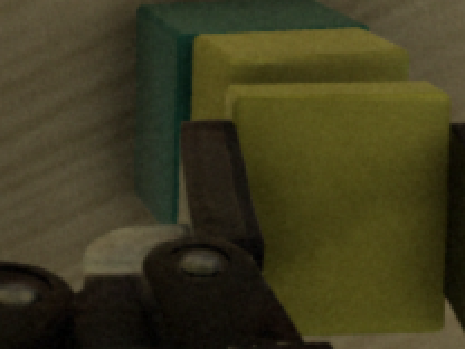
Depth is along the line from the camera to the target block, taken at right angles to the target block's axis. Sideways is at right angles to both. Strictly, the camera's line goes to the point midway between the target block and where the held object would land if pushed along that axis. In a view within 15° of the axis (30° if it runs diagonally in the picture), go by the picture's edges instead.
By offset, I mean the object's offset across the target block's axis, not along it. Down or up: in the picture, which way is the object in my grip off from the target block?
down

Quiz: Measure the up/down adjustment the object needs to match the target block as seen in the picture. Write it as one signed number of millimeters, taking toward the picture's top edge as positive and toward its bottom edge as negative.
+2.9 mm

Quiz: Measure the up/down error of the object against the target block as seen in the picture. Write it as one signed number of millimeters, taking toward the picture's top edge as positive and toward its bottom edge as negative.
-2.9 mm

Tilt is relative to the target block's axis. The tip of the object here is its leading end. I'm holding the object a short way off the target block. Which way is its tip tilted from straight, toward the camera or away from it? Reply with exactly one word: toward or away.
away

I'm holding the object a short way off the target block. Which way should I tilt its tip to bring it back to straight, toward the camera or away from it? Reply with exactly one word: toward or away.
toward

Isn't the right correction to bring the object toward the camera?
No

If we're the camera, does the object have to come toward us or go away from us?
away from us

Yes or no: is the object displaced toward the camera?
Yes
